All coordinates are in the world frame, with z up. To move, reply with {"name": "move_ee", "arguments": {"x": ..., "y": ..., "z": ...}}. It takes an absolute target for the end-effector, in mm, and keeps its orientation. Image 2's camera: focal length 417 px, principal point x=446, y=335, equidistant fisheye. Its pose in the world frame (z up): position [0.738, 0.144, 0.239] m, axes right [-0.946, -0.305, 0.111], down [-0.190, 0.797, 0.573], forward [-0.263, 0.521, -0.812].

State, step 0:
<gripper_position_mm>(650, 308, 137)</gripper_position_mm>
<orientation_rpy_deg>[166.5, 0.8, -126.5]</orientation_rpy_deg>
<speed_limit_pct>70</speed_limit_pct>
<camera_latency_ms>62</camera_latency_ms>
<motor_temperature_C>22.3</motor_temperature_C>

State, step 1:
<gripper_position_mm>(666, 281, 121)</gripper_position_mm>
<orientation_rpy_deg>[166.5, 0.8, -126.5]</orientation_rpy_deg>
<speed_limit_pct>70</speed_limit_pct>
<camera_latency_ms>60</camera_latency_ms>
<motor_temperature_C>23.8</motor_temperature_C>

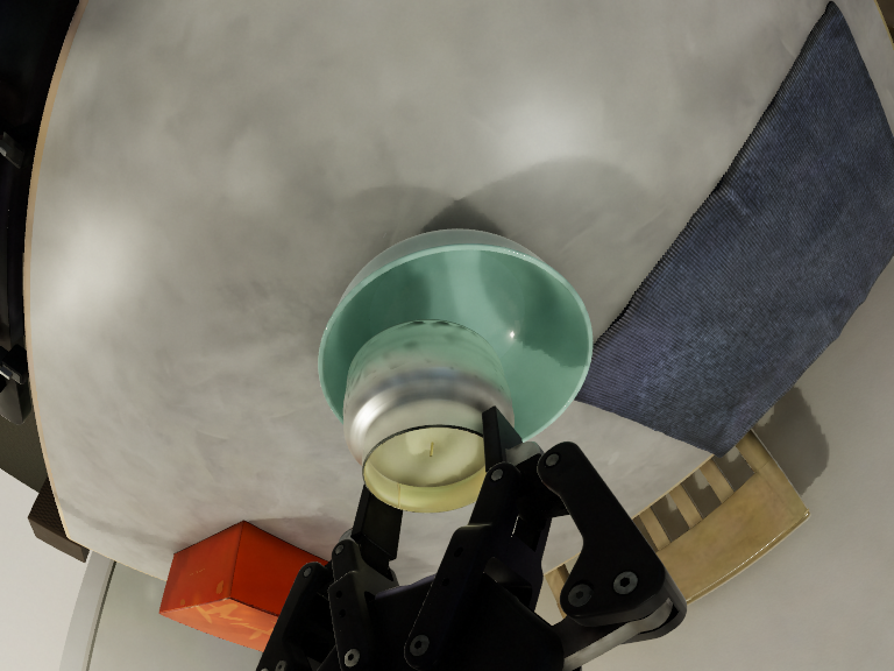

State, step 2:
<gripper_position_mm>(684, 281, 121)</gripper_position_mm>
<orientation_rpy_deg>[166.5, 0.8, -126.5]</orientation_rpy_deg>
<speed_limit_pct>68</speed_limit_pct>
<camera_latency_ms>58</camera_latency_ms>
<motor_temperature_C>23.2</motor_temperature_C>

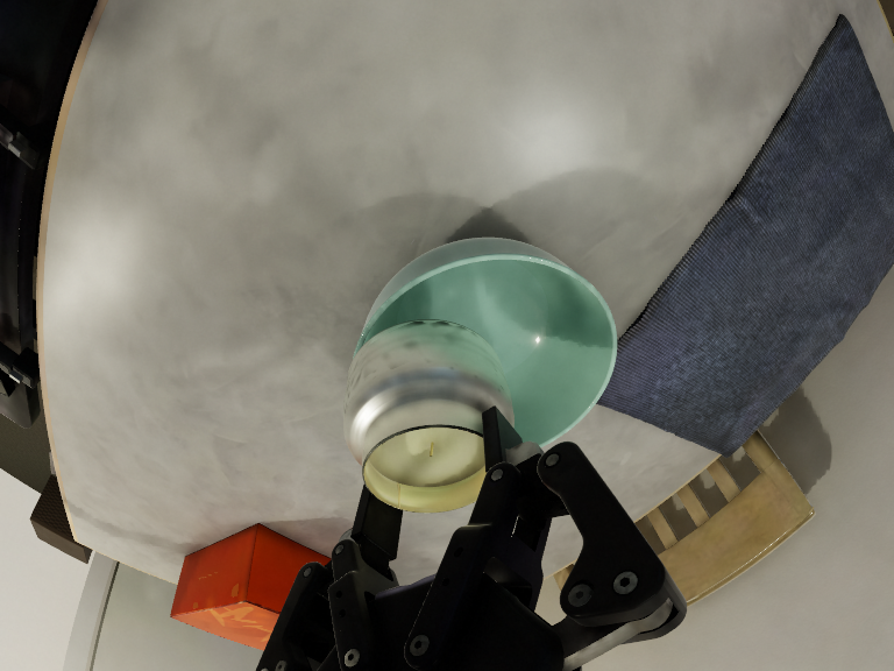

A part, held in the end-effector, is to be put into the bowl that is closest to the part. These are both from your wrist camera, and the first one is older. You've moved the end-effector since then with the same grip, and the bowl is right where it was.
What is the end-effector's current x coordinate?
684
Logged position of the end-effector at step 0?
(650, 308, 137)
